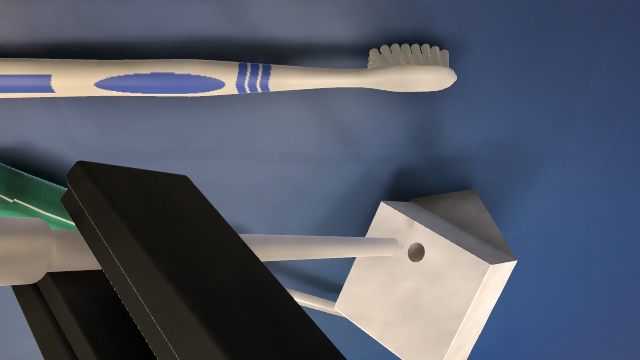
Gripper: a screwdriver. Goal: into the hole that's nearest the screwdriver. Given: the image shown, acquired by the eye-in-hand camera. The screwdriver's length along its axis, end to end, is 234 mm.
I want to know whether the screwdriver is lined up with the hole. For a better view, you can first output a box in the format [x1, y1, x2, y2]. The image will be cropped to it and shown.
[350, 190, 460, 300]
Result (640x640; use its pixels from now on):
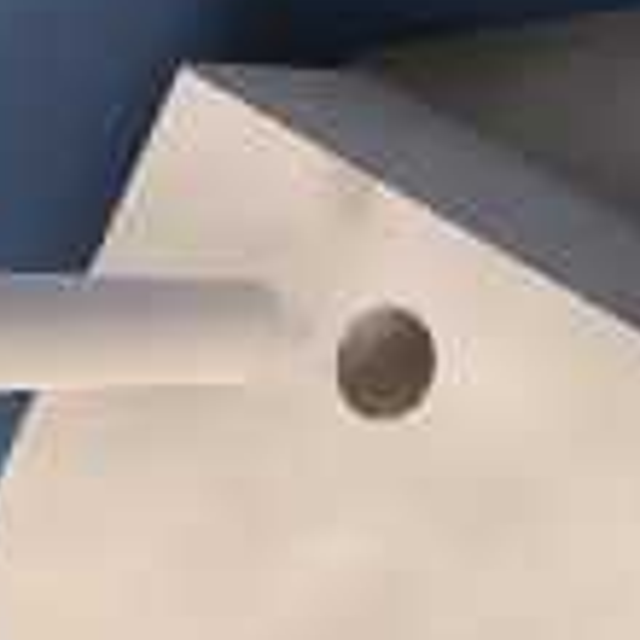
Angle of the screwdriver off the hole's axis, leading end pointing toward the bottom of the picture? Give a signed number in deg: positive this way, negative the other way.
2
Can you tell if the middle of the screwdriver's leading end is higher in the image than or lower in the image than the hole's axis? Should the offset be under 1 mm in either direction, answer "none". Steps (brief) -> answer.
Leading end at (302, 329), hole at (385, 363)
Gap along the axis ≈ 6.8 mm
Pushed straight in, it lands at (354, 325)
Its miss has a component of 40.7 px toward the top of the picture
Scale that way ≈ 16.23 px/mm
Offset = 40.7 / 16.23 = 2.5 mm
=> Higher
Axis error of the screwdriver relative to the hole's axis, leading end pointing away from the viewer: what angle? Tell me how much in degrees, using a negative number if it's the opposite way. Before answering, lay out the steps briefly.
If it were straight, the screwdriver would be seen about 28° from end-on
It's seen about 22° from end-on
Its back end leans 28 - 22 = 6° toward the viewer, so its leading end points away from the viewer
=> 6
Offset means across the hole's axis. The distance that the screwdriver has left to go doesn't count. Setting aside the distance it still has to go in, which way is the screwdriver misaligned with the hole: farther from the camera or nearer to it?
Farther
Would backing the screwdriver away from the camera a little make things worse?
Yes
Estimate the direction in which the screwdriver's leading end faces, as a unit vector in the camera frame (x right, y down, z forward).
[0.50, 0.10, 0.86]
